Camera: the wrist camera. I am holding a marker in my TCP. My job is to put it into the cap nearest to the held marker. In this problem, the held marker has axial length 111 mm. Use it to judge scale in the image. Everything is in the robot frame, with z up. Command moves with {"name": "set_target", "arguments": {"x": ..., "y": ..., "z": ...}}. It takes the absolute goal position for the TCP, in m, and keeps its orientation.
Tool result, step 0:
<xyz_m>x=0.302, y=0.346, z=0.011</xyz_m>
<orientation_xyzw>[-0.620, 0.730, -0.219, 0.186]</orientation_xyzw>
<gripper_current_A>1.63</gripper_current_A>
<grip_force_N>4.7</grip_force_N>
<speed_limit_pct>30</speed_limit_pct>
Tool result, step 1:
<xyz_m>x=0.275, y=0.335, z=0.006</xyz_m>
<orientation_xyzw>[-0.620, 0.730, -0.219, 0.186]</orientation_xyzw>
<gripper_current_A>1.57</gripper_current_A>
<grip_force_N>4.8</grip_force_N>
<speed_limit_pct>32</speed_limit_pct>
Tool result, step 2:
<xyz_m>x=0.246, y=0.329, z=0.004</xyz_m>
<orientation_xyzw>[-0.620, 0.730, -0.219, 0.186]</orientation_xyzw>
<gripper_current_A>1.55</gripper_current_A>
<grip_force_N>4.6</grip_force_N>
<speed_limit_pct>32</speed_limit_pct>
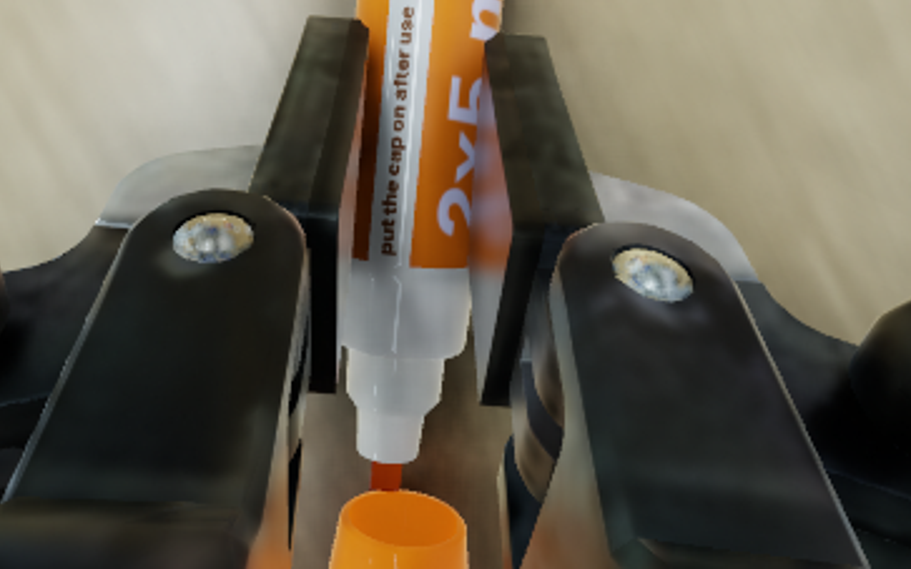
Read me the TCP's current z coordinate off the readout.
0.004 m
